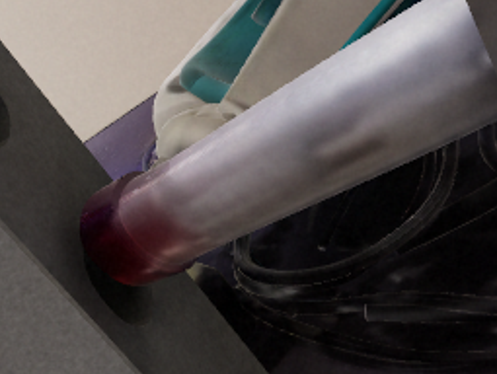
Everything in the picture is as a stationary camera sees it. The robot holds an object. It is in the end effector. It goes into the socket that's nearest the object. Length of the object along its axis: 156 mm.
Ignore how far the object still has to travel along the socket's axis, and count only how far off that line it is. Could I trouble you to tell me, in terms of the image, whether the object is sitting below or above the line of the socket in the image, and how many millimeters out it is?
Above, 5 mm

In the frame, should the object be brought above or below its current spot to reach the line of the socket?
Below

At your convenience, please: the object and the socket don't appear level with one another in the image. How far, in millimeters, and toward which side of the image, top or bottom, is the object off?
Toward the top, 5 mm

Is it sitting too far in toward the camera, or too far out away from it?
Too far in toward the camera

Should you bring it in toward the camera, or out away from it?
Out away from it

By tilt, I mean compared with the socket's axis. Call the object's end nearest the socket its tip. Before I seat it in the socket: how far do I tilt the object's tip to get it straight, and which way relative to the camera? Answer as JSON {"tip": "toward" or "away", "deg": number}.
{"tip": "toward", "deg": 17}

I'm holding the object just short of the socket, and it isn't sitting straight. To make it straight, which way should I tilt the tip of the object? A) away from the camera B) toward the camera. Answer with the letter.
B
